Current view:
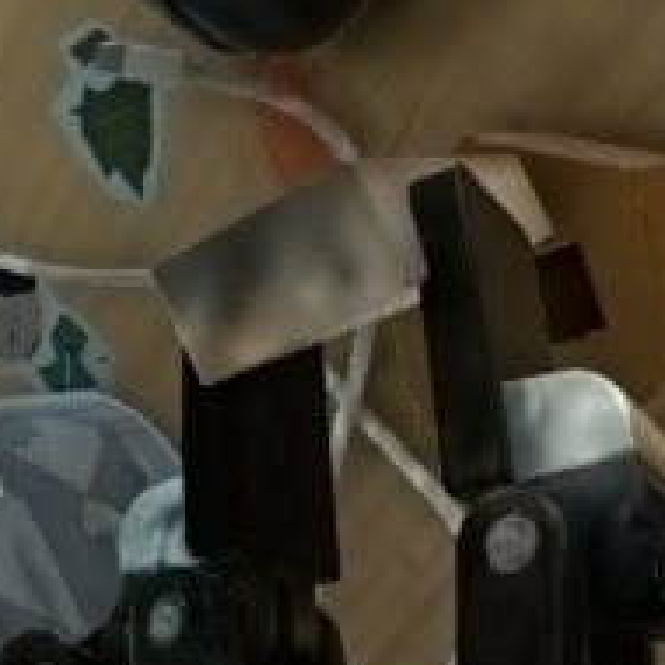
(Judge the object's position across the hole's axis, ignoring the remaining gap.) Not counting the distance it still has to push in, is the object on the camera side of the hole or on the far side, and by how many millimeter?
On the far side, 2.6 mm.
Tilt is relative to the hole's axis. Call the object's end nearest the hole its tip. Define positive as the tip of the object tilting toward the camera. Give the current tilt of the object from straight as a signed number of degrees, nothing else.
-14
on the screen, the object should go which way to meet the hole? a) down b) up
a
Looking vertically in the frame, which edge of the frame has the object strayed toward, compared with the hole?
The top edge
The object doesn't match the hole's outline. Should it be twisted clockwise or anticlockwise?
clockwise
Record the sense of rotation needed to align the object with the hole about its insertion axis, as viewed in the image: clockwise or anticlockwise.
clockwise
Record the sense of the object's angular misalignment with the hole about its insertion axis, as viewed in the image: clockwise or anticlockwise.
anticlockwise
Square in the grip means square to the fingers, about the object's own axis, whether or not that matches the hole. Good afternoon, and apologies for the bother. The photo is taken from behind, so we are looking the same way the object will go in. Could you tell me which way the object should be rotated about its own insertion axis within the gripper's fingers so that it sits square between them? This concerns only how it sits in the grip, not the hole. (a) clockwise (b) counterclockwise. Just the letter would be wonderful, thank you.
a
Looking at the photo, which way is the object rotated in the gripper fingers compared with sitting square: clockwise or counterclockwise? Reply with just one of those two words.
counterclockwise
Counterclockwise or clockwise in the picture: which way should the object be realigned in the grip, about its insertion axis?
clockwise
